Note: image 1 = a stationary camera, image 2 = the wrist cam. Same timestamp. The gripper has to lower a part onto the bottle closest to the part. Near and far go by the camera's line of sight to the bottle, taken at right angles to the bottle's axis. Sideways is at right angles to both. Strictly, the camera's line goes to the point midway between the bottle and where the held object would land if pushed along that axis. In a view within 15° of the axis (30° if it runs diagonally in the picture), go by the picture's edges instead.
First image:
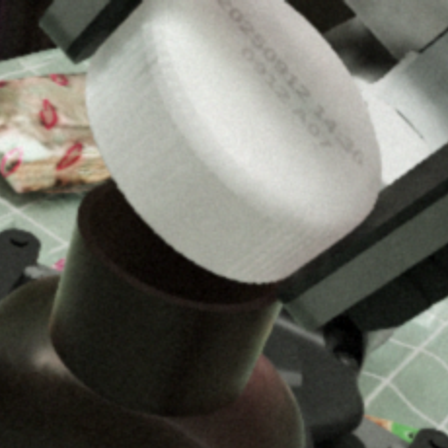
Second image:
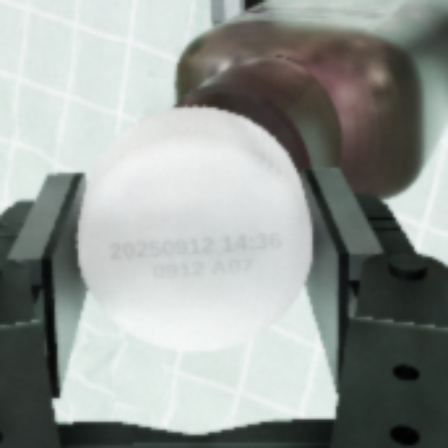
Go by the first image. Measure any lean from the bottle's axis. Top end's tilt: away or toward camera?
toward
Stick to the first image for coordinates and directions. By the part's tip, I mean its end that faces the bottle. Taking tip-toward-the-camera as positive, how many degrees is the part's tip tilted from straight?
-11 degrees
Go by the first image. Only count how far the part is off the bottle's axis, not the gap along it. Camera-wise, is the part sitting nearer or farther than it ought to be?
nearer
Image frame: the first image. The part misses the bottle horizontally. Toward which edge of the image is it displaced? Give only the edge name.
left
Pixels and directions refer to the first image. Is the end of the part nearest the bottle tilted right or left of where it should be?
left
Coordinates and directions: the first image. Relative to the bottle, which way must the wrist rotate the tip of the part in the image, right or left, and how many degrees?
Right, 25 degrees
